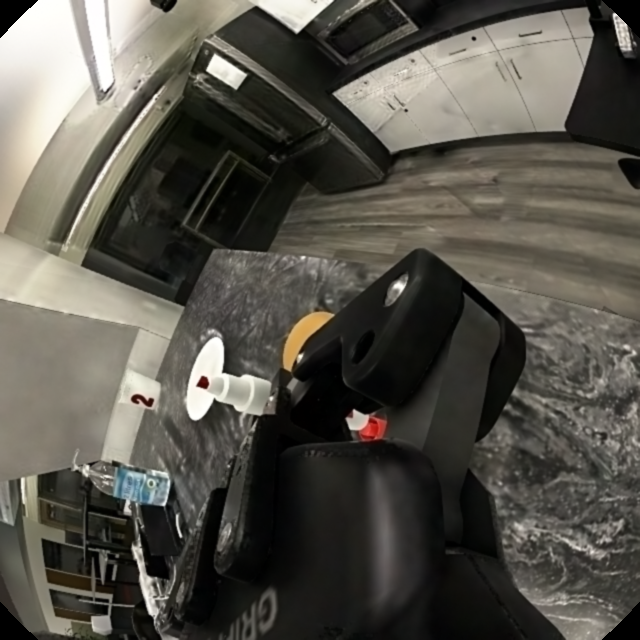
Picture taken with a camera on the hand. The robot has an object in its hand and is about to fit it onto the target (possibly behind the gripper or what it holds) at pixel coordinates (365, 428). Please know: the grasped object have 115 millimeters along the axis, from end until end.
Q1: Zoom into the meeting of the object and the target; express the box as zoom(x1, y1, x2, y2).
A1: zoom(330, 370, 430, 470)
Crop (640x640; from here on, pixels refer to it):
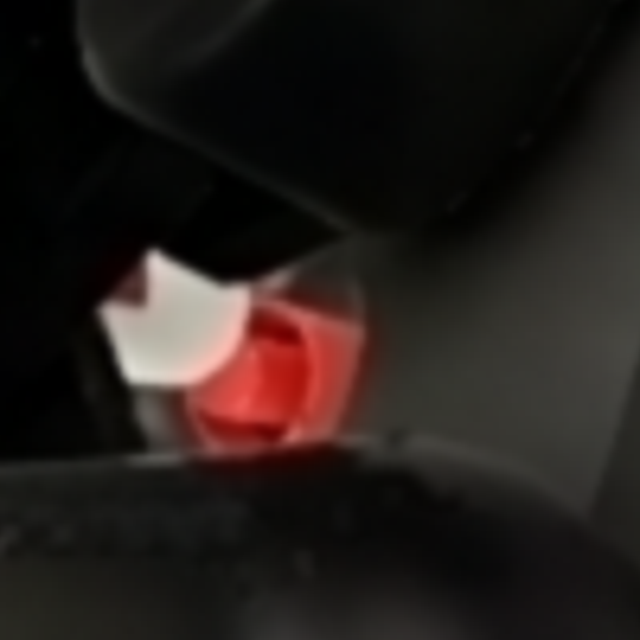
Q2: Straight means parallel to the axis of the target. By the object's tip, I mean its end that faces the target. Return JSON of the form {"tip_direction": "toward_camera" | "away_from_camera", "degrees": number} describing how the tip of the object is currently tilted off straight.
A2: {"tip_direction": "away_from_camera", "degrees": 6}
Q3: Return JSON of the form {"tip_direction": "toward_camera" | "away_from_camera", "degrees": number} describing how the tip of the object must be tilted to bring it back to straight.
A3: {"tip_direction": "toward_camera", "degrees": 6}
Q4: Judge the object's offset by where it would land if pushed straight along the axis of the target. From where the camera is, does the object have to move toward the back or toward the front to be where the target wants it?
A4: back
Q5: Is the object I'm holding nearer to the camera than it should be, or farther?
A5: It's nearer than it should be.
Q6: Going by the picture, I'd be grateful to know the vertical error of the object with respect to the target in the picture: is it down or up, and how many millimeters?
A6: Up, 6 mm
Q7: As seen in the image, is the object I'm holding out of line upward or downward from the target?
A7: upward
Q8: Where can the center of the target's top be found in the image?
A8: (224, 374)
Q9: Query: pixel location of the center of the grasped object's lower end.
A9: (182, 305)
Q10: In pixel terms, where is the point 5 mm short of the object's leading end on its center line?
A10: (155, 301)
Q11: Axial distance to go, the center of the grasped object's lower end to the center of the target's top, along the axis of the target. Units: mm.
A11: 14 mm
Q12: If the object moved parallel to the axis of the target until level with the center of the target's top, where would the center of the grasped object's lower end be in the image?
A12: (262, 323)
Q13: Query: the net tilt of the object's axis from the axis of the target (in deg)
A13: 6 deg
